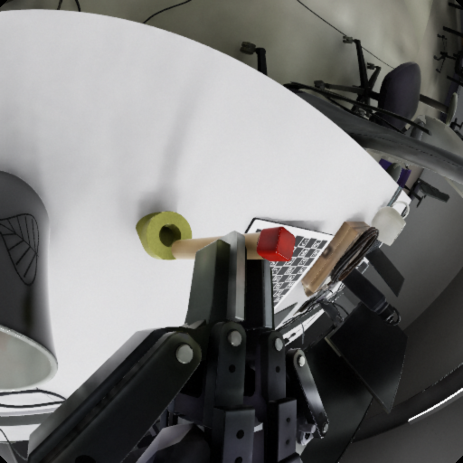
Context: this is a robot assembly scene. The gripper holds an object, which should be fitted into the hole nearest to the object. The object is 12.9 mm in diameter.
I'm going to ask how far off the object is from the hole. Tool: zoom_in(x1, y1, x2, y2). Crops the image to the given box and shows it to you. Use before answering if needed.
zoom_in(130, 200, 230, 300)
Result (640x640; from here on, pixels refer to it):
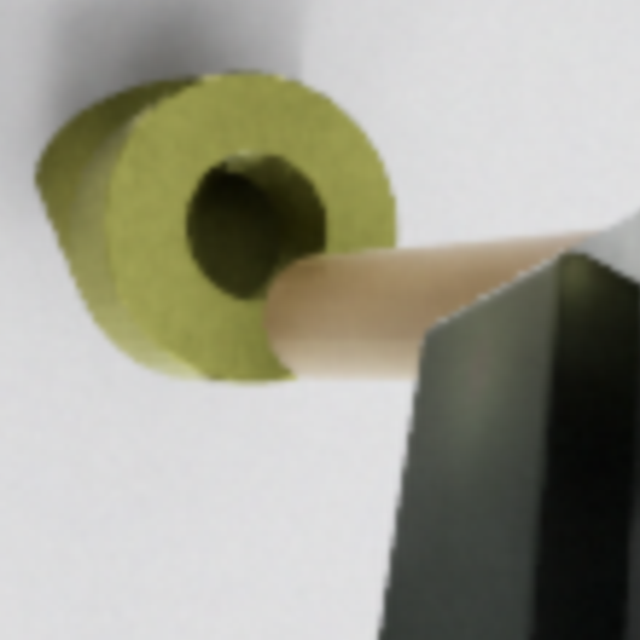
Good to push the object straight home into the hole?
No. Tilt the object's tail end 5° towards the camera, pivoting on its leading end. Move the object 0.011 m up in the image and 0.002 m towards the camera. Then push it straight in.
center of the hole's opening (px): (257, 226)
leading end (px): (320, 318)
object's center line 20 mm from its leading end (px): (419, 313)
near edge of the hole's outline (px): (186, 237)
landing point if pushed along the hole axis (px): (292, 320)
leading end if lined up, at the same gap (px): (284, 219)
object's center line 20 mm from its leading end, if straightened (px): (401, 311)
